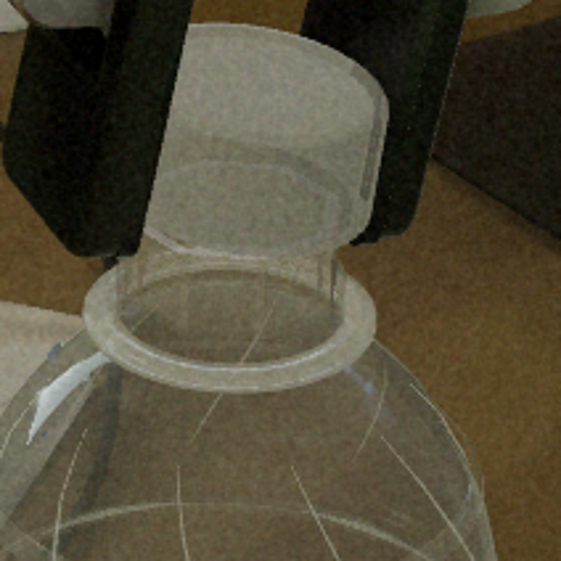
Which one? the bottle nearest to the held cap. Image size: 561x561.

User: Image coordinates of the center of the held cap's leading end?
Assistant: [236, 191]

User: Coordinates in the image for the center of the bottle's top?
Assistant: [233, 209]

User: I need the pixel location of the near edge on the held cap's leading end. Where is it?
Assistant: [234, 255]

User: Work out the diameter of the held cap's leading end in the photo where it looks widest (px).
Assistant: 273 px

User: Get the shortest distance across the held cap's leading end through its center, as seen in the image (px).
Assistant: 123 px

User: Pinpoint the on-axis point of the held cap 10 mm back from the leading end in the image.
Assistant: [251, 108]

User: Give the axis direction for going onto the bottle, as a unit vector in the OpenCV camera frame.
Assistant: [-0.02, 0.90, 0.43]

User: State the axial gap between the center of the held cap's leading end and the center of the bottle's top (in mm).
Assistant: 3.7 mm

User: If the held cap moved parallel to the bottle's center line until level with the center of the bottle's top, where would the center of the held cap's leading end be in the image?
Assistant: [235, 221]

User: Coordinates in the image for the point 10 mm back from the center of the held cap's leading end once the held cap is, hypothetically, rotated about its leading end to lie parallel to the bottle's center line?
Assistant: [238, 107]

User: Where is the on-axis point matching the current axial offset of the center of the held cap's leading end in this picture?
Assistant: [233, 178]

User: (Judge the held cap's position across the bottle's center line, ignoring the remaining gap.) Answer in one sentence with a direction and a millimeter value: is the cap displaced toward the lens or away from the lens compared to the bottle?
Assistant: It is displaced 3.0 mm toward the lens.

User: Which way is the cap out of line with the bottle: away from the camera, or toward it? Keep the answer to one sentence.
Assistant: It is out of line toward the camera.
